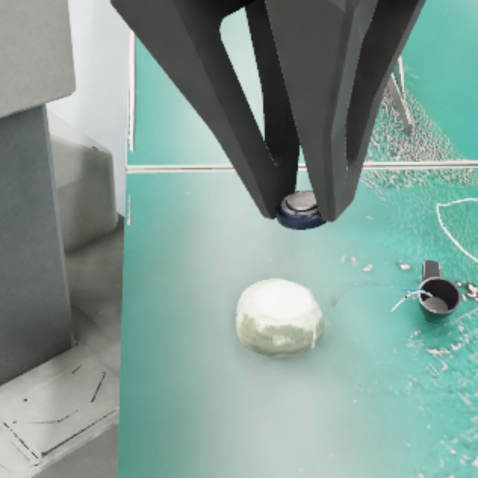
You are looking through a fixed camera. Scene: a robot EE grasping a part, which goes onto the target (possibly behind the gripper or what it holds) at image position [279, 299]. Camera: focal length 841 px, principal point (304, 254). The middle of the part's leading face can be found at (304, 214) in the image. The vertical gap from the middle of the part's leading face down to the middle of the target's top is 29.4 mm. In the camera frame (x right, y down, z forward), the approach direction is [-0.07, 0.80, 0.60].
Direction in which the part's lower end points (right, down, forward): [0.08, 0.82, 0.56]

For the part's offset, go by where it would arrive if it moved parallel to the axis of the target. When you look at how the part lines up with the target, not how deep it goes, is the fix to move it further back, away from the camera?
No

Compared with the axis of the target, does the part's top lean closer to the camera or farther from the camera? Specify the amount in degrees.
Farther, 2°

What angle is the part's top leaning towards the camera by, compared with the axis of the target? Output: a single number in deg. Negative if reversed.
-2
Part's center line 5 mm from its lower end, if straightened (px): (305, 199)

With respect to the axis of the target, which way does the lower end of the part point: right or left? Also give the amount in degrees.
Right, 9°

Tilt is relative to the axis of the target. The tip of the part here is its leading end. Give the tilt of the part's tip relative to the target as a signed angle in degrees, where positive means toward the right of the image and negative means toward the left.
+9°
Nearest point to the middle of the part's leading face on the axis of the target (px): (285, 218)

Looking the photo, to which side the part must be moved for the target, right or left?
Left

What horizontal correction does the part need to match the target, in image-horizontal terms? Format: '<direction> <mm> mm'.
left 5 mm
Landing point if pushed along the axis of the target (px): (297, 295)
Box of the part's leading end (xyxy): [275, 200, 332, 230]
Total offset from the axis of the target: 6 mm
